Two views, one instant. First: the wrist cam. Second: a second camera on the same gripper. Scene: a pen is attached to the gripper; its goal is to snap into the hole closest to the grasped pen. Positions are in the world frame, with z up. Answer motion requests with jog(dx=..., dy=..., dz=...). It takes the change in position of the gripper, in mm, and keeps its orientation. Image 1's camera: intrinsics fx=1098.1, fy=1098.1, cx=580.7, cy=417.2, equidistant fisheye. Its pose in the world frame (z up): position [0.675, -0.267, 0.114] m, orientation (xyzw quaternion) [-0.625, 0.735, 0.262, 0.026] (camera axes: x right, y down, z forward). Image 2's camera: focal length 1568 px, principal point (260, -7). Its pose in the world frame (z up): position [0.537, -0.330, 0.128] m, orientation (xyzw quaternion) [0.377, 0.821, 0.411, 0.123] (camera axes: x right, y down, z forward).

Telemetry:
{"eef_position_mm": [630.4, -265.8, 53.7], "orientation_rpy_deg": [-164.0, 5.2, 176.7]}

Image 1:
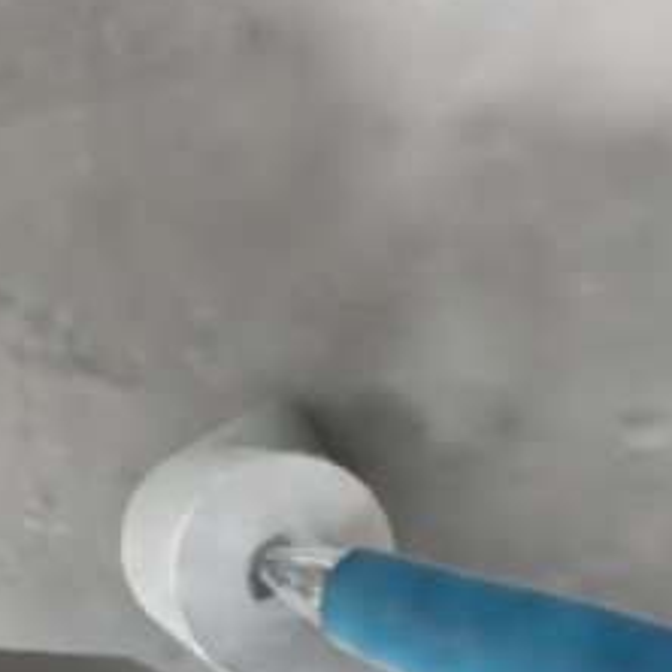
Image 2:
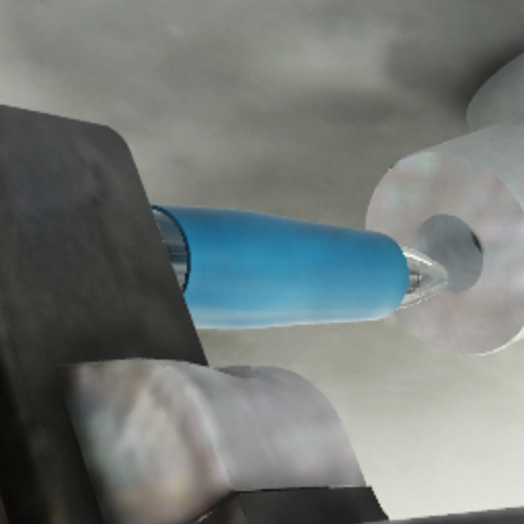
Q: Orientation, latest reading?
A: [-164.0, 5.2, 176.7]

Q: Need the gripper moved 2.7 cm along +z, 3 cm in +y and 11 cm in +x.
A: jog(dx=110.0, dy=30.0, dz=27.0)

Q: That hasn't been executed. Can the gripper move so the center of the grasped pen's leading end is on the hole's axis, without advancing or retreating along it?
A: jog(dx=-2.0, dy=-1.2, dz=-1.5)
